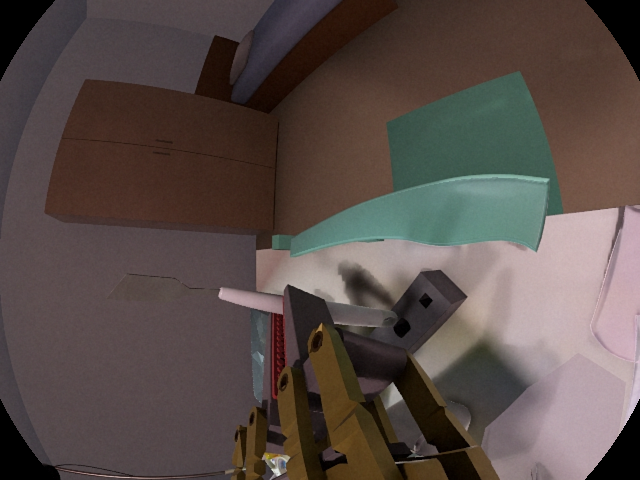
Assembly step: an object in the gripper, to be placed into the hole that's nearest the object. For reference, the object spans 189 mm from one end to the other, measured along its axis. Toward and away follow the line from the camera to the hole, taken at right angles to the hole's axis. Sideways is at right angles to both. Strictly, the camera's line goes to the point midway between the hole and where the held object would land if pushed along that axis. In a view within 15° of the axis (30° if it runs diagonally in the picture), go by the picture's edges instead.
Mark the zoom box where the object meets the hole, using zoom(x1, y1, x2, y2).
zoom(340, 260, 440, 360)
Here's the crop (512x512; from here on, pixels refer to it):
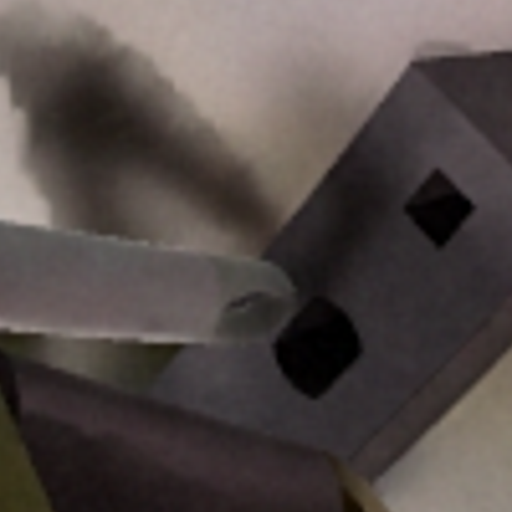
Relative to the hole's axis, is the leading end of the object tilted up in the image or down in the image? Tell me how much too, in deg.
13 deg down
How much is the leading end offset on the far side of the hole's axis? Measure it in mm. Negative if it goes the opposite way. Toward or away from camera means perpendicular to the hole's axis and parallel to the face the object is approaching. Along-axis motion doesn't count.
1.1
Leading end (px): [281, 305]
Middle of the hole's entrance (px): [316, 348]
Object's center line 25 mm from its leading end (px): [181, 296]
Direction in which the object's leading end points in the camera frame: [0.79, 0.28, 0.55]
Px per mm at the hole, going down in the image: 6.1
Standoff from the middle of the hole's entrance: 3.7 mm
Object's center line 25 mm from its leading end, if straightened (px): [181, 336]
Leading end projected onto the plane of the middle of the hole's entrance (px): [294, 300]
